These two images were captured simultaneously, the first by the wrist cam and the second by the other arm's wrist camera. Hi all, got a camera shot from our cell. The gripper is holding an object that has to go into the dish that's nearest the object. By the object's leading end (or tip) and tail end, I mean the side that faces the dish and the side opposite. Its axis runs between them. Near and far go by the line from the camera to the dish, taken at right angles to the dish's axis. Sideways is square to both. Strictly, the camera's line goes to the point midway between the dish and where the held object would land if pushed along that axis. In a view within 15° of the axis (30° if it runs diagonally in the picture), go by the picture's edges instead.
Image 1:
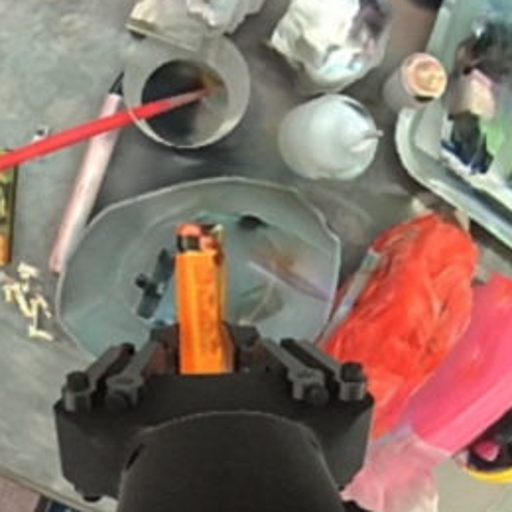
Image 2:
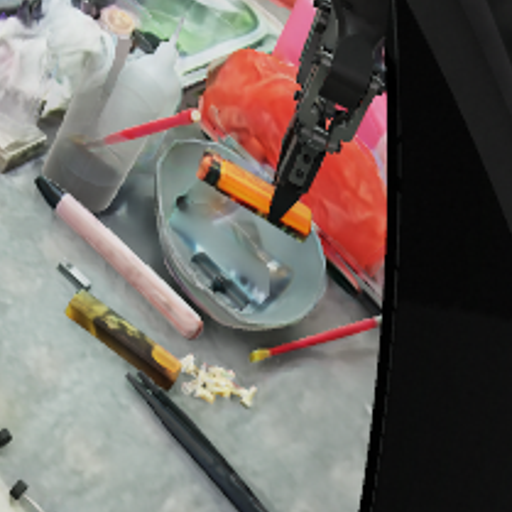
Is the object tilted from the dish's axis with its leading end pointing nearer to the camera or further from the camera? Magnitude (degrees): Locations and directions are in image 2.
further, 0.3°

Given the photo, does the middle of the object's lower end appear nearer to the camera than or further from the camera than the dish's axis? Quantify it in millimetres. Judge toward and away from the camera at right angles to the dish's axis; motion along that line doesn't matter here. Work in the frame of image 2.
nearer, 0.7 mm

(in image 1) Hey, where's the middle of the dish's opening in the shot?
(199, 291)

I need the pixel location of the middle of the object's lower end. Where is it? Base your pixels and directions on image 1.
(200, 300)

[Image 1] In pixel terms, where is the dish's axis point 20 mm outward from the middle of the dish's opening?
(201, 302)

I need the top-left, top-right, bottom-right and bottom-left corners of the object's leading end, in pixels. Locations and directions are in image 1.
(175, 222), (223, 221), (222, 368), (178, 369)

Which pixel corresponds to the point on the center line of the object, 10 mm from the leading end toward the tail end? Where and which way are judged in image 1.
(201, 306)

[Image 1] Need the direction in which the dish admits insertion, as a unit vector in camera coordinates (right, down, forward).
[0.02, -0.15, 0.99]

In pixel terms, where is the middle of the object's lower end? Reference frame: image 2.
(252, 200)

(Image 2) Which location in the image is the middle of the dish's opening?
(238, 227)

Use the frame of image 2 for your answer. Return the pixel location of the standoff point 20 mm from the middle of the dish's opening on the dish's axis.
(253, 201)

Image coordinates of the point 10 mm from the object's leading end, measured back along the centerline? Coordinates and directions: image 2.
(259, 187)

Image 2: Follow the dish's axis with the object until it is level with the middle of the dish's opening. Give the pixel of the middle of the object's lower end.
(237, 226)

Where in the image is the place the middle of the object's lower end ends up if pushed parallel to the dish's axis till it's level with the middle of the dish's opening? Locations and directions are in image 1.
(198, 288)

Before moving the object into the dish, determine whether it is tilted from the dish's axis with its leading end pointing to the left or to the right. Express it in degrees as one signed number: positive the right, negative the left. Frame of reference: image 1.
0.4
